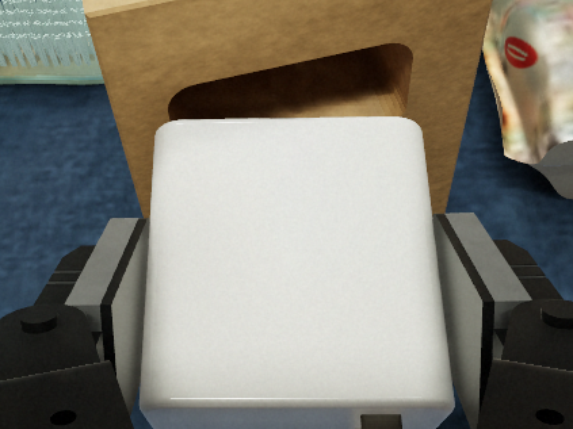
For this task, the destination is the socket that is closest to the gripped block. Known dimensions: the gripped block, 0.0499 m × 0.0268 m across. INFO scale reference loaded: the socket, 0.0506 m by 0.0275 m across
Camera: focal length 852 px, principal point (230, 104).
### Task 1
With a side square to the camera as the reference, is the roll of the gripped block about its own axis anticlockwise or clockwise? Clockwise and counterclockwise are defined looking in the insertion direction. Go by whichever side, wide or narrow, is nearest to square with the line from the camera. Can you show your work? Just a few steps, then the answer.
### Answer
Across its leading end, its midline runs from (159, 150) to (415, 147)
Square to the camera, that would run from (160, 152) to (416, 145)
So it's rolled about 2° clockwise
Answer: Clockwise
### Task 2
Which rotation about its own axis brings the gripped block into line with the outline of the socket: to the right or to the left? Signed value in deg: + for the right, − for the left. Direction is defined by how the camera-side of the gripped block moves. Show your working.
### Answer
Across its leading end, its midline runs from (159, 150) to (415, 147)
Matched to the socket, that would run from (159, 151) to (415, 146)
So it's rolled about 1° to the right
Answer: -1
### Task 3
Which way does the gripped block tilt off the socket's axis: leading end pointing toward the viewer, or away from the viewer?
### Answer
Toward
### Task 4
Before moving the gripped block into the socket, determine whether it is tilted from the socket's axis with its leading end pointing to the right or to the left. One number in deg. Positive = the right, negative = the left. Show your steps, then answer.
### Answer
Leading end at (286, 149)
50 mm back along its center line: (294, 417)
If it were straight, that would be at (366, 394)
The difference has a component of 77.7 px to the left
At about 6.16 px/mm, that's 77.7 / 6.16 = 12.6 mm
Its rear end leans asin(12.6 / 50) = 15° that way, so its leading end points to the right
Answer: +15
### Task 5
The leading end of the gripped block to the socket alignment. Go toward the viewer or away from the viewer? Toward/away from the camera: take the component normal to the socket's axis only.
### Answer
Away
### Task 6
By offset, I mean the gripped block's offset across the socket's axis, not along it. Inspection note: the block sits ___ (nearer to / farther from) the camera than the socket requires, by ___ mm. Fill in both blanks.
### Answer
Nearer to, 3.5 mm
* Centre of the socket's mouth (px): (292, 108)
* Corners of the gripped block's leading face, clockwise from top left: (151, 117), (426, 113), (406, 176), (166, 179)
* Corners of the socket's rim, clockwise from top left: (163, 91), (415, 37), (404, 123), (180, 172)
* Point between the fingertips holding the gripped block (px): (291, 275)
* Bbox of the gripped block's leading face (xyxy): [151, 113, 426, 179]
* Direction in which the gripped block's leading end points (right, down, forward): [0.01, -0.86, 0.50]
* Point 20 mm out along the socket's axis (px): (319, 186)
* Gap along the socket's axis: 11.8 mm
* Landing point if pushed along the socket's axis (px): (272, 104)
